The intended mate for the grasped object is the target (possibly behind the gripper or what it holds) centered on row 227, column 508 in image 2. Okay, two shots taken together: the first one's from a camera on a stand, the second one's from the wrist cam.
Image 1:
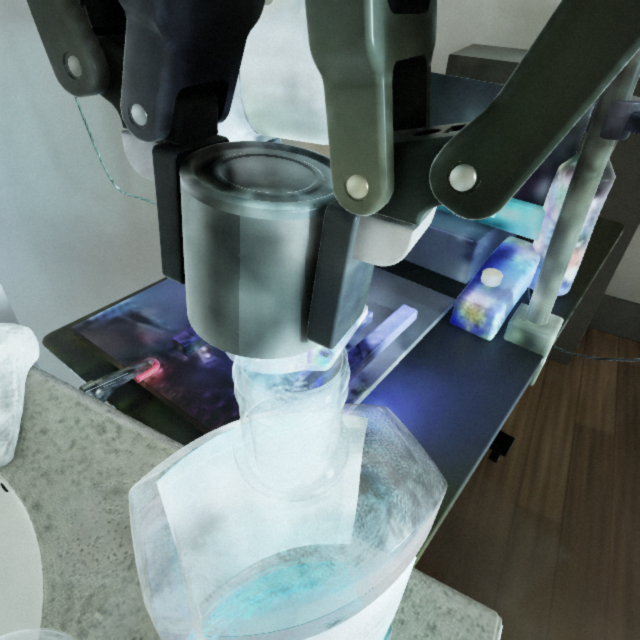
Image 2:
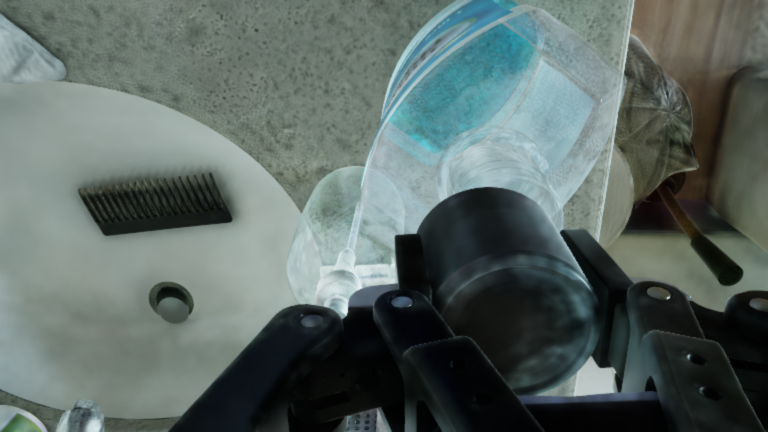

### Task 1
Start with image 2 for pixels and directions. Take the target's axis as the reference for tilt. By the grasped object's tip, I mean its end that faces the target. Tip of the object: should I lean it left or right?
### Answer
Right.
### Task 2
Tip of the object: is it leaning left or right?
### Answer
Left.
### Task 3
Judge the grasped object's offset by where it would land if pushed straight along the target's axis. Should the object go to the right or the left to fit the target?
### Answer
It should go to the right.
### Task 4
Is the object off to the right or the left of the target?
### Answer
It's off to the left.
